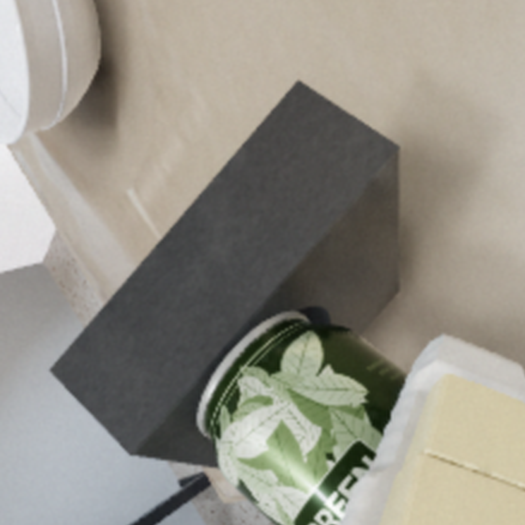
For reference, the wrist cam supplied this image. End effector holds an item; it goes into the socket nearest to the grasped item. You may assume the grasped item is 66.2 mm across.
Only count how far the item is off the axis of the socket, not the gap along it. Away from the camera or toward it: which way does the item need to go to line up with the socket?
away
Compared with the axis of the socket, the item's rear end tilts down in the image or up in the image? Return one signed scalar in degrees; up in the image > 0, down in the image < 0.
1
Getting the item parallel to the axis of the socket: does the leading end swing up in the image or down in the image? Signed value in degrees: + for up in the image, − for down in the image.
1
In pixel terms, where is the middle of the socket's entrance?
[272, 378]
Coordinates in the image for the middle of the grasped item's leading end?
[254, 375]
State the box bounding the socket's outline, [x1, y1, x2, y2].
[206, 306, 330, 443]
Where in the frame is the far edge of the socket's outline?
[291, 396]
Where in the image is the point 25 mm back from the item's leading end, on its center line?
[306, 419]
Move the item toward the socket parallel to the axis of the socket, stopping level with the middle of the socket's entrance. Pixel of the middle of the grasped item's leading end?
[249, 370]
